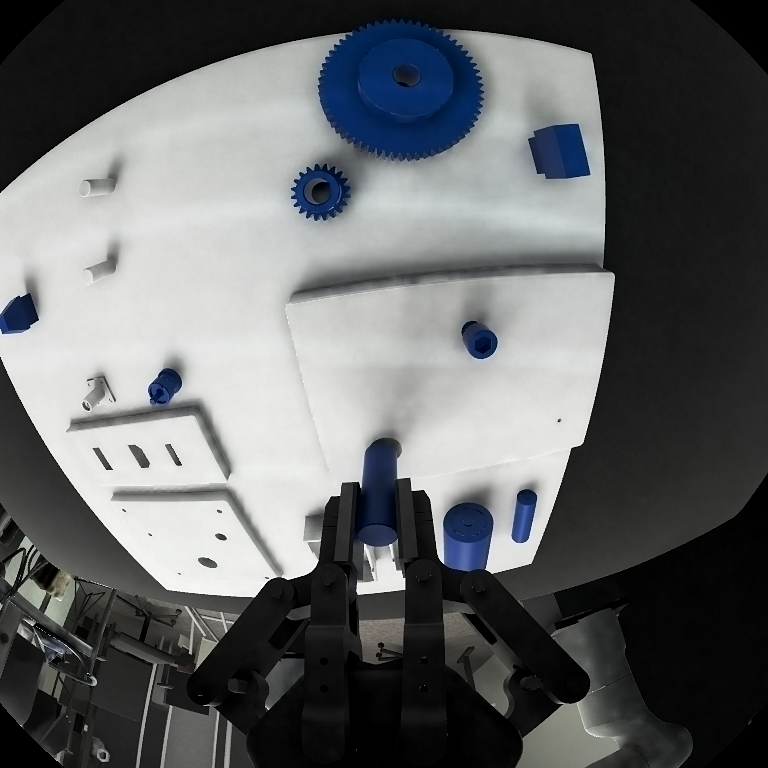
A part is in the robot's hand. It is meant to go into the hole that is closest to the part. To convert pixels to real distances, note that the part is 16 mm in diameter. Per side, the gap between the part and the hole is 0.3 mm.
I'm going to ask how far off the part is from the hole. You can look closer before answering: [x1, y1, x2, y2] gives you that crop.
[300, 400, 480, 580]
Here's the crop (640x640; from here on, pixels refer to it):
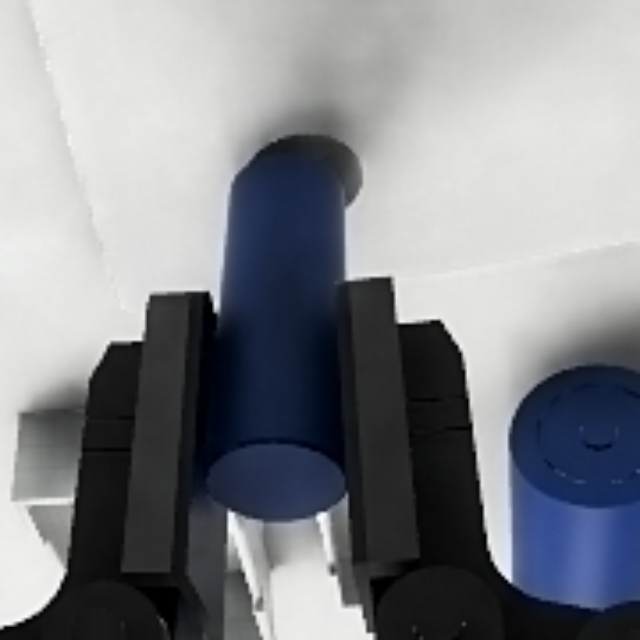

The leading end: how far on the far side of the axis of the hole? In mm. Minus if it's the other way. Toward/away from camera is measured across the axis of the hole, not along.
-1

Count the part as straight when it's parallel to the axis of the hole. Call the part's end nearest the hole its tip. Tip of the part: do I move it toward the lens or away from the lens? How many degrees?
Toward the lens, 2°

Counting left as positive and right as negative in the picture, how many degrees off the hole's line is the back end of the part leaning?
5°

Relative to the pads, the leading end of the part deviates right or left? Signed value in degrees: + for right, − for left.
1

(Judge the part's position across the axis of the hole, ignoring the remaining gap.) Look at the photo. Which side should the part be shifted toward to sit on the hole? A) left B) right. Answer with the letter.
B

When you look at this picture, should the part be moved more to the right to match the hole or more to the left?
right

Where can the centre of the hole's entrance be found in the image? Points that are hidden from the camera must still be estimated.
[304, 180]

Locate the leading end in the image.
[287, 196]

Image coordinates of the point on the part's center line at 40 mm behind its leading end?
[278, 421]

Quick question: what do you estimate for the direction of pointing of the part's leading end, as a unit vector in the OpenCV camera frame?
[0.02, -0.48, 0.87]

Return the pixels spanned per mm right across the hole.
7.1

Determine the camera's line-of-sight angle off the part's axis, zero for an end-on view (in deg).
41 deg

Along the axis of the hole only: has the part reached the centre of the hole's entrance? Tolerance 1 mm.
no

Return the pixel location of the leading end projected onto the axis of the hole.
[306, 199]

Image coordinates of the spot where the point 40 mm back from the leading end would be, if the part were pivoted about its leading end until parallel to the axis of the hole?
[310, 425]

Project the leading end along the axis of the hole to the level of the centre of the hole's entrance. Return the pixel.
[285, 177]
